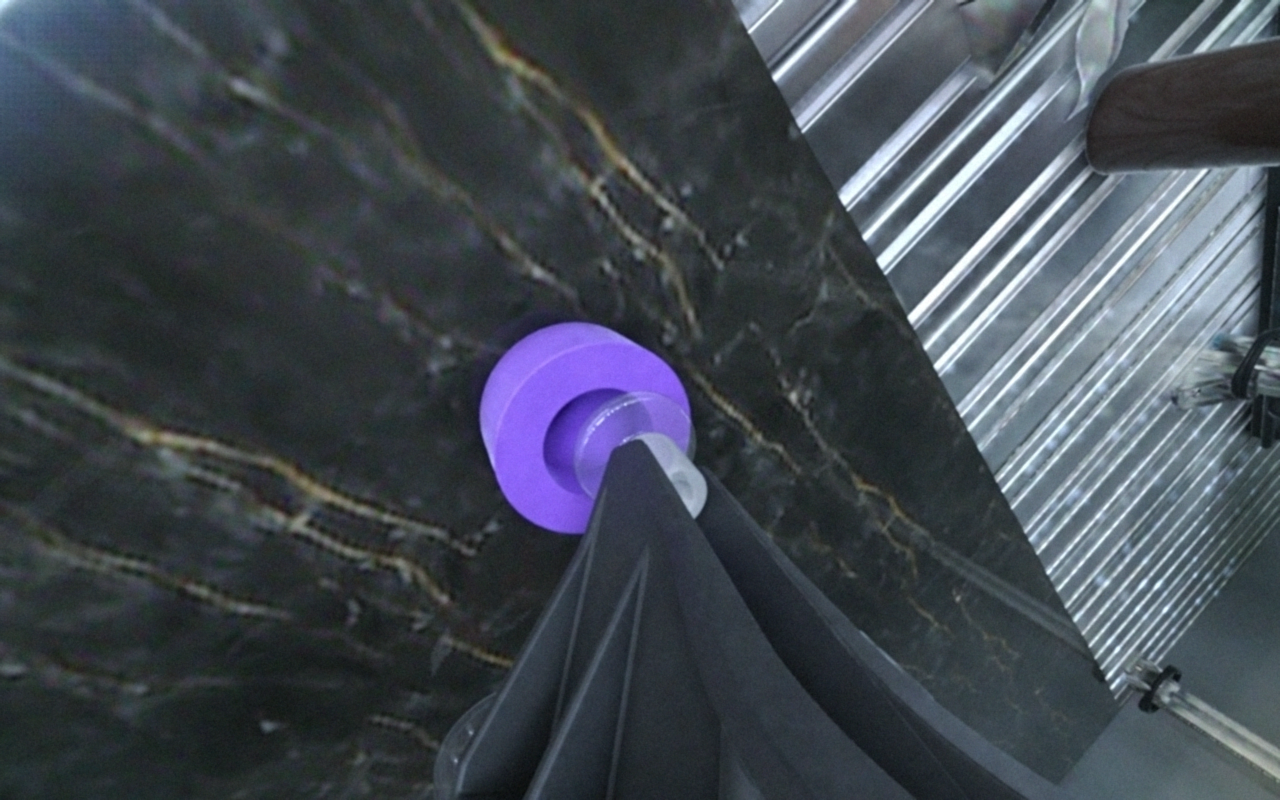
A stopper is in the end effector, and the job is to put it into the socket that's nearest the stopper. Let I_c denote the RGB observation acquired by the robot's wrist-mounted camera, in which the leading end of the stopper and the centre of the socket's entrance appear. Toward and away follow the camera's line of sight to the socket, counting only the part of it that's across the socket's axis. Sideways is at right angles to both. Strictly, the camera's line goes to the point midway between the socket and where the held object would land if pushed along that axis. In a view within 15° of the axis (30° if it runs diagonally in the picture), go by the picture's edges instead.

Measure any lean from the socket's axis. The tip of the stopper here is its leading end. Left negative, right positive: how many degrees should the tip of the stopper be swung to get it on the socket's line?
-3°
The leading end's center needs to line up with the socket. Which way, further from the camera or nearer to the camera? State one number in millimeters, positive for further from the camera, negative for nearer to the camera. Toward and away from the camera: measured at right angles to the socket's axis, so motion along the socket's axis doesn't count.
1.5
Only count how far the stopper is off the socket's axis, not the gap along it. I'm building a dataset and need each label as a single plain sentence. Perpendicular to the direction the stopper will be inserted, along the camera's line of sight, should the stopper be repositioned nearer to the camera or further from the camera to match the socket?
It should be repositioned further from the camera.
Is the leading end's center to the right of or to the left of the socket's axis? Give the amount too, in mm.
Right, 6.5 mm
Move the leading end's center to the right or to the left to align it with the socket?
Left
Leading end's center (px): (632, 448)
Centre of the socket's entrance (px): (600, 443)
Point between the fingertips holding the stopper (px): (658, 456)
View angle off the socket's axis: 31 degrees
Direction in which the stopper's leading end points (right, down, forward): [-0.36, -0.35, 0.86]
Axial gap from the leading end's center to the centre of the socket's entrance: 16.7 mm
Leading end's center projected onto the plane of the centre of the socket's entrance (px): (612, 427)
